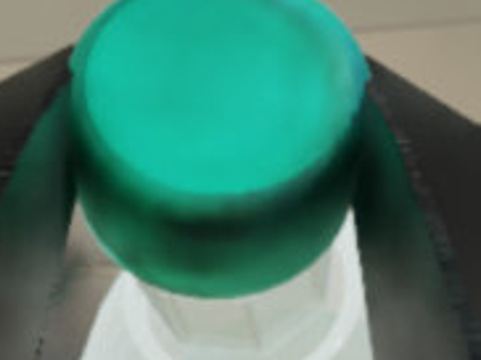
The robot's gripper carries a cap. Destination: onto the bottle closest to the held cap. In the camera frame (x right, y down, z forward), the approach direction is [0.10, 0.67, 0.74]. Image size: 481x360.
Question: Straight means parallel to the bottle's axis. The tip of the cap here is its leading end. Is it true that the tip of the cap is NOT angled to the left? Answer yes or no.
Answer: no
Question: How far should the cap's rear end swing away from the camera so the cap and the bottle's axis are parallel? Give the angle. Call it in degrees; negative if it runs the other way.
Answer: 7
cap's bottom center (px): [217, 168]
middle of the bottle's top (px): [223, 208]
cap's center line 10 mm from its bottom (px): [218, 119]
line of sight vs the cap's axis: 30°
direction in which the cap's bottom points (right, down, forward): [-0.07, 0.60, 0.79]
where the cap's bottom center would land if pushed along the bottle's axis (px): [227, 206]
